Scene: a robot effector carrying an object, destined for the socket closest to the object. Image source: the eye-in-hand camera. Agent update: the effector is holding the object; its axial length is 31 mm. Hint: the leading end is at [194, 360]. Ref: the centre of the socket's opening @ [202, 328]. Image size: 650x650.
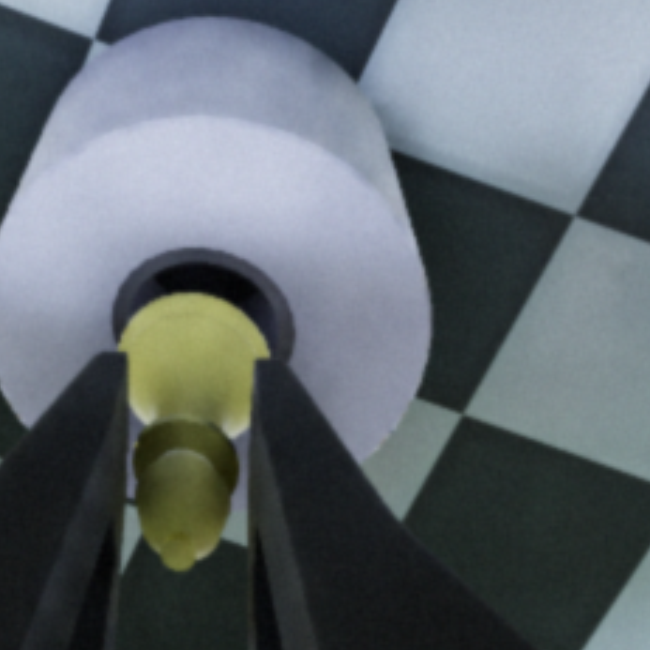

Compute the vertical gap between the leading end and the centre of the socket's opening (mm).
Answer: 6.9 mm

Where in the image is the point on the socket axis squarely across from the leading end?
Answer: [200, 362]

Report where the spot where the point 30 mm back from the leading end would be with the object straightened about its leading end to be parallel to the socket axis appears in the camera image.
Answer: [178, 564]

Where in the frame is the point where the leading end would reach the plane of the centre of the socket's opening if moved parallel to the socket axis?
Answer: [197, 326]

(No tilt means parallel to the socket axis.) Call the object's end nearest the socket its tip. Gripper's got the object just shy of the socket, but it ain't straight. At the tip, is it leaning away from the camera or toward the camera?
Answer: Away

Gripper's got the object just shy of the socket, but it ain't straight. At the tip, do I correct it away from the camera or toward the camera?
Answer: Toward
